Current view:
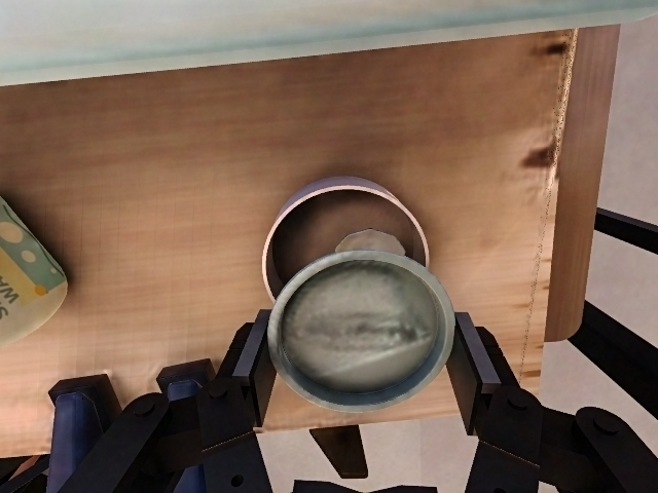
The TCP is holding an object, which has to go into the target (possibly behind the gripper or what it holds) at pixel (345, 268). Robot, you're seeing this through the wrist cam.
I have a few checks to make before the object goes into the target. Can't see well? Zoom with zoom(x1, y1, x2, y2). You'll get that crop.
zoom(170, 93, 570, 493)
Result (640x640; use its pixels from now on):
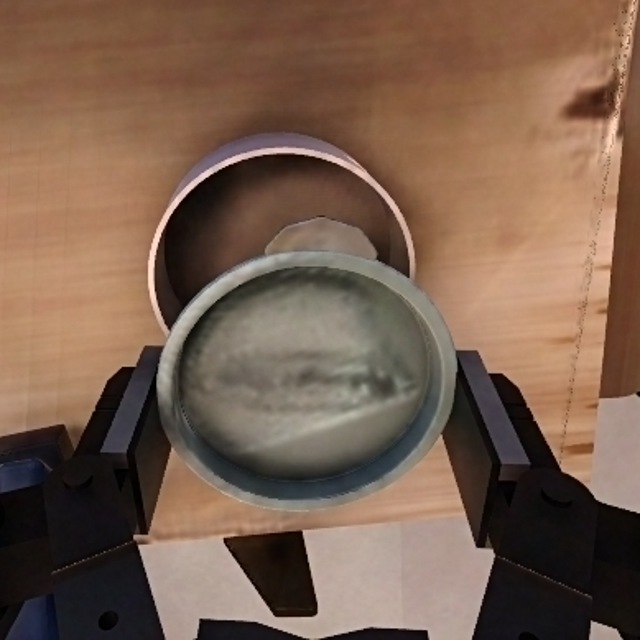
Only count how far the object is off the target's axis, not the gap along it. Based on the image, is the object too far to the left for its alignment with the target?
No
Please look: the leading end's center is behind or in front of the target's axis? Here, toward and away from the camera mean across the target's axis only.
behind
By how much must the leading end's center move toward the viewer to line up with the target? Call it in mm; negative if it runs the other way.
20.1
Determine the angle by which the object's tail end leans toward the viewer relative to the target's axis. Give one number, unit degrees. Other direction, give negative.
-1
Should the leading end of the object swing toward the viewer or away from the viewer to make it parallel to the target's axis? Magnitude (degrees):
away, 1°
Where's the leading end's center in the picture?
[303, 371]
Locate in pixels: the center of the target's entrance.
[282, 280]
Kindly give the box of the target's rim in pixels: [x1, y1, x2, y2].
[155, 154, 409, 389]
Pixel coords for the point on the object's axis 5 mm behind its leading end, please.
[306, 384]
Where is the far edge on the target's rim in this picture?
[301, 390]
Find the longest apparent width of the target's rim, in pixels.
258 px
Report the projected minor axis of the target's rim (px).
235 px
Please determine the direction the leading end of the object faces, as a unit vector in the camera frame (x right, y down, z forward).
[-0.04, -0.34, 0.94]
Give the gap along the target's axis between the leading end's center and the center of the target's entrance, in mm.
7.8 mm
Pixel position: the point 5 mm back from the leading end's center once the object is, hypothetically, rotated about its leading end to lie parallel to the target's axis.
[305, 383]
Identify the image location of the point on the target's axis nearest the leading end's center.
[284, 294]
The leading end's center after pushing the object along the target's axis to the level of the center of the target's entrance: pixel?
[300, 354]
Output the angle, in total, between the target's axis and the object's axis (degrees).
1°
